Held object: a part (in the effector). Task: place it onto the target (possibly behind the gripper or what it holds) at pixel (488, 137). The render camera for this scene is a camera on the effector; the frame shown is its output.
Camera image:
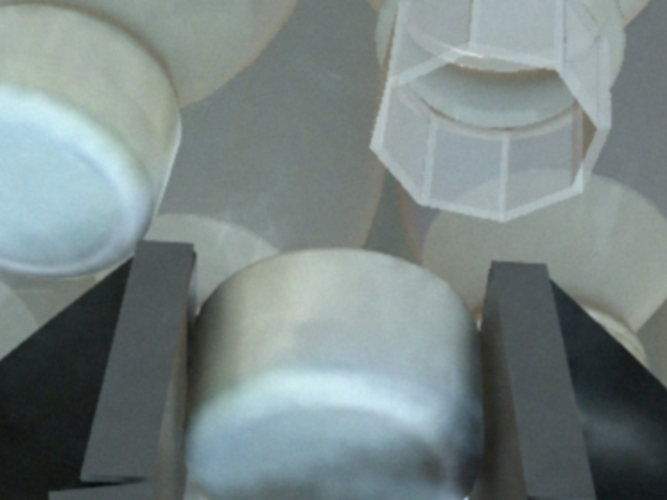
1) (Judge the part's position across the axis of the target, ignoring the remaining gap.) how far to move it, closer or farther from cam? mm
closer, 17.2 mm
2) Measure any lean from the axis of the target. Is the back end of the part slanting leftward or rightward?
It slants rightward.
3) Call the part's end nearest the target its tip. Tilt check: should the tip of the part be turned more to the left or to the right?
right
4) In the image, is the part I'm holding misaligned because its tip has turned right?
No
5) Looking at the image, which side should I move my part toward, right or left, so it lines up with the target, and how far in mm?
Right, 14.2 mm
